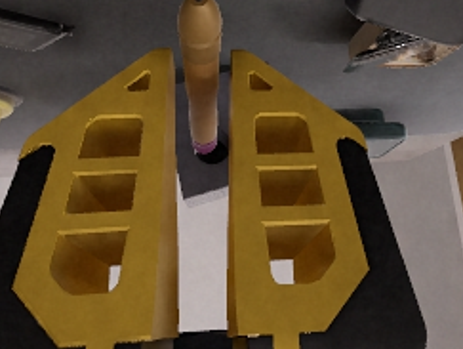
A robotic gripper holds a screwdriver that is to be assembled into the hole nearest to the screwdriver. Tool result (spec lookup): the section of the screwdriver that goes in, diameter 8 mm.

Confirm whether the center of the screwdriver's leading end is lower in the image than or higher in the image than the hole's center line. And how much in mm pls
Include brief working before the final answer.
Leading end at (204, 142), hole at (212, 145)
Gap along the axis ≈ 30.0 mm
Pushed straight in, it lands at (205, 156)
Its miss has a component of 10.8 px down in the image
Scale that way ≈ 2.78 px/mm
Offset = 10.8 / 2.78 = 3.9 mm
Answer: lower, 3.9 mm
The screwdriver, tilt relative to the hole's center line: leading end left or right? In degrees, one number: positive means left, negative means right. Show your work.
Leading end at (204, 142)
50 mm back along its center line: (201, 73)
If it were straight, that would be at (201, 104)
The difference has a component of 1.7 px left
At about 4.31 px/mm, that's 1.7 / 4.31 = 0.4 mm
Its rear end leans asin(0.4 / 50) = 0° that way
Answer: 0
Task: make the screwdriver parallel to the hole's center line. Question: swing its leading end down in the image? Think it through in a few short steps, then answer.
Leading end at (204, 142)
50 mm back along its center line: (201, 73)
If it were straight, that would be at (201, 104)
The difference has a component of 31.5 px up in the image
At about 4.2 px/mm, that's 31.5 / 4.2 = 7.5 mm
Its rear end leans asin(7.5 / 50) = 9° that way, so its leading end points down in the image
Answer: no
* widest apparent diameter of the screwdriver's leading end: 25 px
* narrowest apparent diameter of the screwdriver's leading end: 24 px
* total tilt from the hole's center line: 9 degrees
